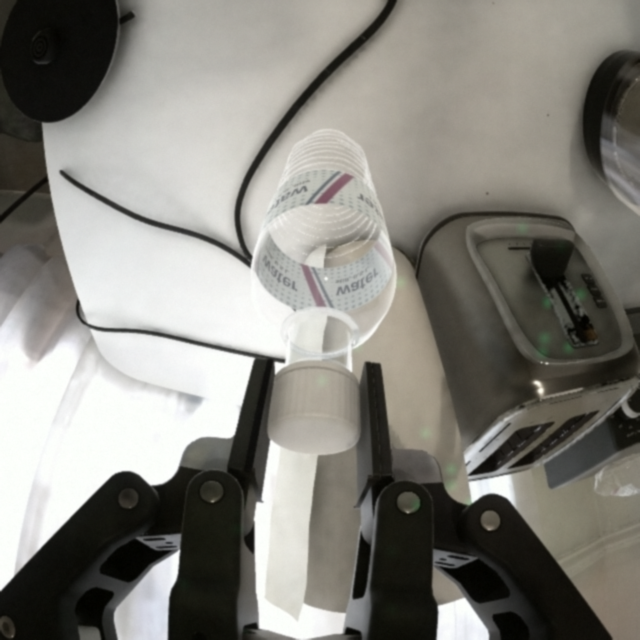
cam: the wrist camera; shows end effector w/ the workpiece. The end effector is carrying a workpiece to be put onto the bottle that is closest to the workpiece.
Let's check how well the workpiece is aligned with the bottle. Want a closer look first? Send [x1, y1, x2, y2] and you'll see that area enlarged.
[220, 310, 370, 460]
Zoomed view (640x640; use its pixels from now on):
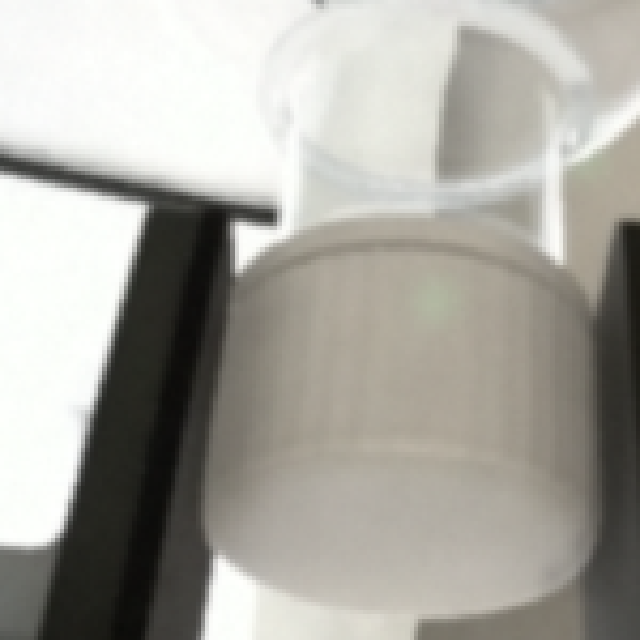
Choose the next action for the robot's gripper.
Swing the workpiece's rear end 6 degrees to the far side, pivoting on its leading end. Move the workpiece 0.06 cm to the far side. Then guide it straight on.
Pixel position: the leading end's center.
(409, 331)
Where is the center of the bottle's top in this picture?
(416, 282)
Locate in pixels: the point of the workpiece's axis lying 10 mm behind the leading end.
(403, 446)
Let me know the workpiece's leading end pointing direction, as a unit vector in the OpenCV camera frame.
[0.03, -0.68, 0.73]
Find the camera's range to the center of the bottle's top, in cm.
10.3 cm
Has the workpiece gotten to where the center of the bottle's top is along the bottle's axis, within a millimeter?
No
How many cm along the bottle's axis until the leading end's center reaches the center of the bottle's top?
0.46 cm
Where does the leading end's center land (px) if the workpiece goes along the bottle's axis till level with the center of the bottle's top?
(411, 278)
